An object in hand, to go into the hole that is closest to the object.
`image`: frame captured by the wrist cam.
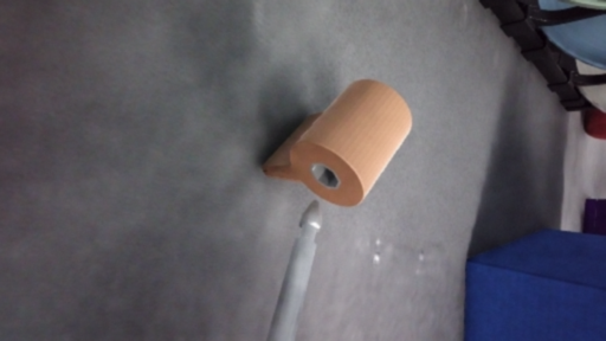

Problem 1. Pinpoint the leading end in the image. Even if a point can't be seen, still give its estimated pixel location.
x=315, y=202
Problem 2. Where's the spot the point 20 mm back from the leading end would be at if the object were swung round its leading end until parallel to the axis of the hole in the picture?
x=281, y=246
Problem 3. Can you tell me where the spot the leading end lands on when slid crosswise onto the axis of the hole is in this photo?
x=309, y=195
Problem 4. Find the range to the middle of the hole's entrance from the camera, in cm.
13.0 cm
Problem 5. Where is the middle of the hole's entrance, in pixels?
x=324, y=176
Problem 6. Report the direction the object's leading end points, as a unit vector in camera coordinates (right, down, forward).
[0.22, -0.70, 0.68]
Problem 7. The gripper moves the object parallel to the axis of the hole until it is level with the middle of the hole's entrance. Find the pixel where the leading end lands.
x=330, y=182
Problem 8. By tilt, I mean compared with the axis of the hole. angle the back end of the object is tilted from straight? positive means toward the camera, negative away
+15°
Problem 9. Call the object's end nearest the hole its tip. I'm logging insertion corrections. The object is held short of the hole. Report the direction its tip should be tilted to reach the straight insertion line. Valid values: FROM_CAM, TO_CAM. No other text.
TO_CAM
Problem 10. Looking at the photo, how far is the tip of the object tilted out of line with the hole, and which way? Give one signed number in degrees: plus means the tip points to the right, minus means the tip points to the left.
-18°
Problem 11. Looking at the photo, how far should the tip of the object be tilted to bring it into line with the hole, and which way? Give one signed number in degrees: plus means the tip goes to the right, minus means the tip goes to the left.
18°
